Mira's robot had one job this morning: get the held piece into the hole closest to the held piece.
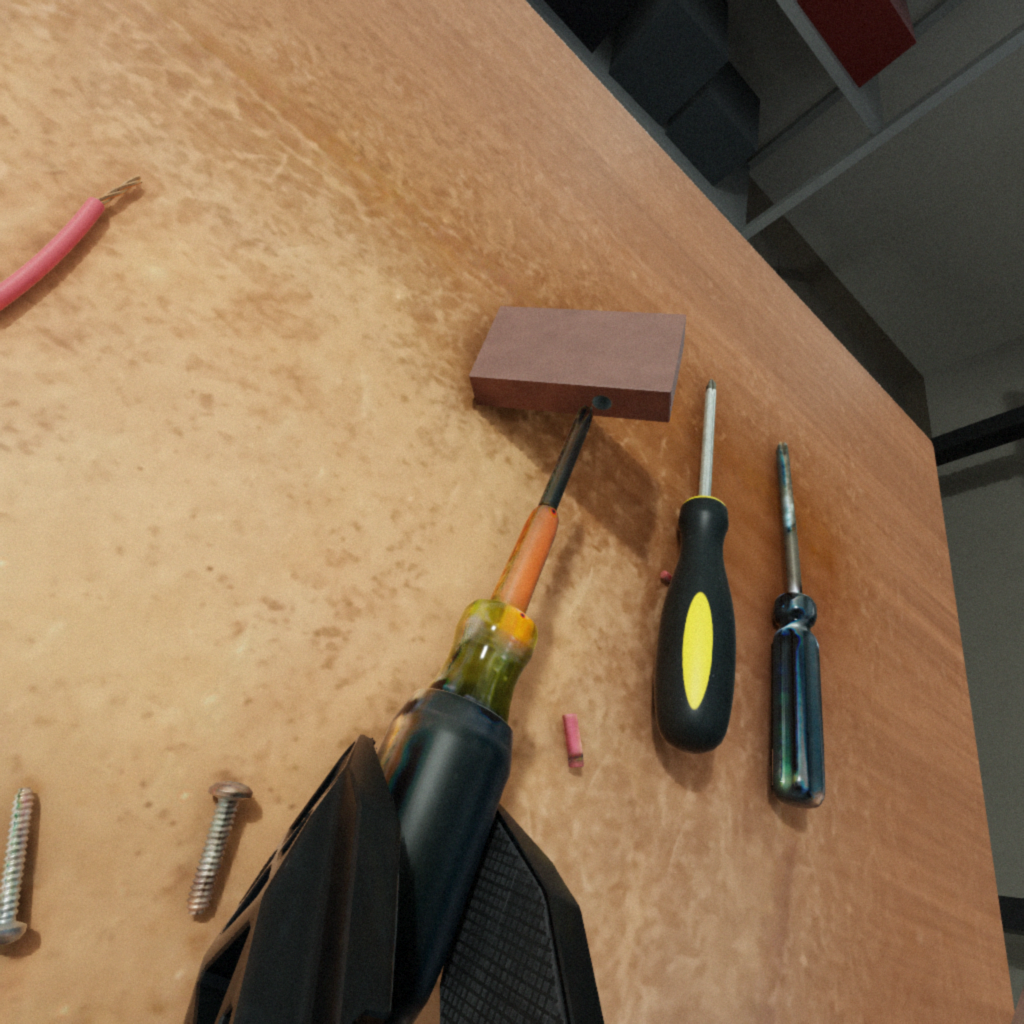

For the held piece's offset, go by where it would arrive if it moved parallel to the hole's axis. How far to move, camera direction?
3.0 mm away from the camera.

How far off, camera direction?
3.0 mm too close to the camera.

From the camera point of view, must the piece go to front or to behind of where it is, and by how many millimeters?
To behind, 3.0 mm

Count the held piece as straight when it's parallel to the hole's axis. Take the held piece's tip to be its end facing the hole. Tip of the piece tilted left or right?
Right

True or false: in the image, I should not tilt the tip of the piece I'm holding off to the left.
False

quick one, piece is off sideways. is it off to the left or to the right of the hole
to the left
